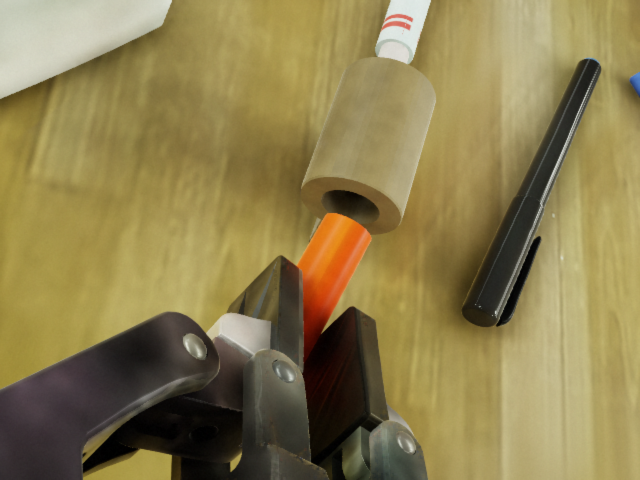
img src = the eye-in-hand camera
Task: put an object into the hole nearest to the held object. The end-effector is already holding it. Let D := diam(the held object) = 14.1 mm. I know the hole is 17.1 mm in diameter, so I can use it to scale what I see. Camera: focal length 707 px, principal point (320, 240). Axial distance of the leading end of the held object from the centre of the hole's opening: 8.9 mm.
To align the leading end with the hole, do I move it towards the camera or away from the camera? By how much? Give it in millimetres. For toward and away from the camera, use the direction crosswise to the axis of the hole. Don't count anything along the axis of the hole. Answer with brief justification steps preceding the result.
Leading end at (348, 227), hole at (350, 207)
Gap along the axis ≈ 8.9 mm
Pushed straight in, it lands at (357, 199)
Its miss has a component of 9.4 px towards the camera
Scale that way ≈ 1.77 px/mm
Offset = 9.4 / 1.77 = 5.3 mm
Final answer: 5.3 mm away
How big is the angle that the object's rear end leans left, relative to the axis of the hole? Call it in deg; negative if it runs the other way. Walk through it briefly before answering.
Leading end at (348, 227)
20 mm back along its center line: (313, 290)
If it were straight, that would be at (327, 293)
The difference has a component of 14.0 px left
At about 3.88 px/mm, that's 14.0 / 3.88 = 3.6 mm
Its rear end leans asin(3.6 / 20) = 10° that way, so its leading end points right
Final answer: 10
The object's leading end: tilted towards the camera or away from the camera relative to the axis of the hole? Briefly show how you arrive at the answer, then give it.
If it were straight, the object would be seen about 63° from end-on
It's seen about 70° from end-on
Its rear end leans 70 - 63 = 7° away from the camera, so its leading end points towards the camera
Final answer: Towards
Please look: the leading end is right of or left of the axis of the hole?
Right
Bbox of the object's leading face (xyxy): [325, 212, 371, 241]
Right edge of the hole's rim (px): (379, 216)
